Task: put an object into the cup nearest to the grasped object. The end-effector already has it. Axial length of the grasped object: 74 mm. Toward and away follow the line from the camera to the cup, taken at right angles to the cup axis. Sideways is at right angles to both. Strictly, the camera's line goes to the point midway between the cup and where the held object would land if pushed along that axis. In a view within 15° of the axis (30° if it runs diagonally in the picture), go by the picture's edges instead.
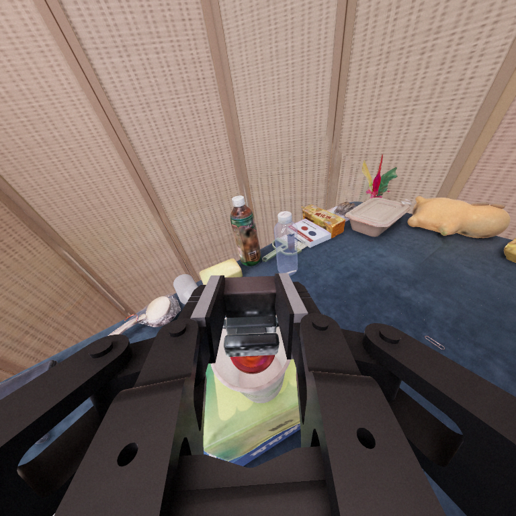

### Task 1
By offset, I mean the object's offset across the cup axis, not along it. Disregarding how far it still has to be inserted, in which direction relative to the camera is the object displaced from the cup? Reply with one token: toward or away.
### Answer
toward
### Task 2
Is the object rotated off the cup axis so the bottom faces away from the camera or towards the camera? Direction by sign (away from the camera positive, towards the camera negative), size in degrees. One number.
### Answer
4
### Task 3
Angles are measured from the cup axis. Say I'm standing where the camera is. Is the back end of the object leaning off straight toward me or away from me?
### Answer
Toward
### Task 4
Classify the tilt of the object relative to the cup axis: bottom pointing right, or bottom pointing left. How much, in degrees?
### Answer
7° left
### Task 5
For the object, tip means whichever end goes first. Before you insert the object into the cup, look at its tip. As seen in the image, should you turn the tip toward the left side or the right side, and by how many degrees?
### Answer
The right side, 7 degrees
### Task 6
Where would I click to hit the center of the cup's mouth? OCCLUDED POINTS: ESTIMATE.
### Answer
[250, 341]
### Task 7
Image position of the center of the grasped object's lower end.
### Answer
[252, 348]
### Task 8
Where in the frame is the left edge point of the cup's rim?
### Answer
[212, 359]
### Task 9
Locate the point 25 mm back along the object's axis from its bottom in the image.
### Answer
[251, 333]
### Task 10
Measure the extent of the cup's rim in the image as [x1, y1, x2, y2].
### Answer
[212, 308, 289, 387]
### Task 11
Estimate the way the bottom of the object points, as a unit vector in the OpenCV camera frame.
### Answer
[0.00, 0.76, 0.64]
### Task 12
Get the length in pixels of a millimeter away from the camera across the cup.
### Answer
1.1
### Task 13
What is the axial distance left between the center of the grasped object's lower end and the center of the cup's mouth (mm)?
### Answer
9.4
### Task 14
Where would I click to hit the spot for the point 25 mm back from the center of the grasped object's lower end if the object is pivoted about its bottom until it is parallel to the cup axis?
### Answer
[246, 333]
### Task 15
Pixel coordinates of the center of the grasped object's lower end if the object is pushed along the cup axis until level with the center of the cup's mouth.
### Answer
[254, 353]
